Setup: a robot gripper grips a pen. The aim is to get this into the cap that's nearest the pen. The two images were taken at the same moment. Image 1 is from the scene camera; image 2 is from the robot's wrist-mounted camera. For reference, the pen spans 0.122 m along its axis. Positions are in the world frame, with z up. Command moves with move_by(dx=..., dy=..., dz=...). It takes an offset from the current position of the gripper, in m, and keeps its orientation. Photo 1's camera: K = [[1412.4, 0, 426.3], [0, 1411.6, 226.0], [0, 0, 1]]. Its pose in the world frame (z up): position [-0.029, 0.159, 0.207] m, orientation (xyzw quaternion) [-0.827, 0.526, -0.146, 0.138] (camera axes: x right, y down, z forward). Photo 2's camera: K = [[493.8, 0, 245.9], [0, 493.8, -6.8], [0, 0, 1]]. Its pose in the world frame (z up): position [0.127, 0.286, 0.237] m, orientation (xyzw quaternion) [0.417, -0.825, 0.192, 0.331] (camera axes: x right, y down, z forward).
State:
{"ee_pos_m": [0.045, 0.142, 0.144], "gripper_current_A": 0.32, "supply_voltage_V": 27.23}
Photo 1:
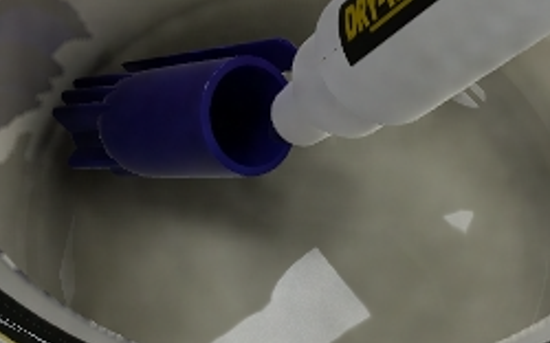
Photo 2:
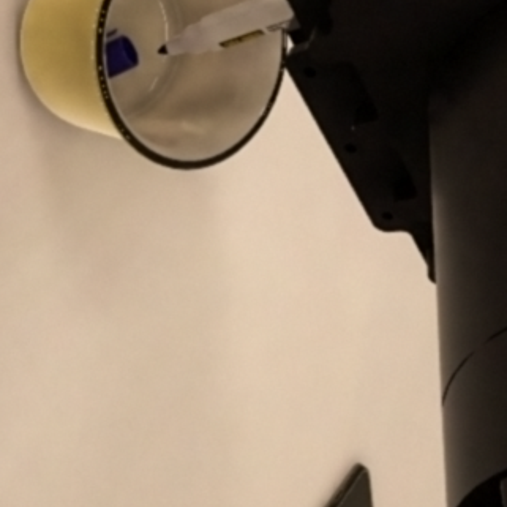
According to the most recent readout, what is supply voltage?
27.23 V
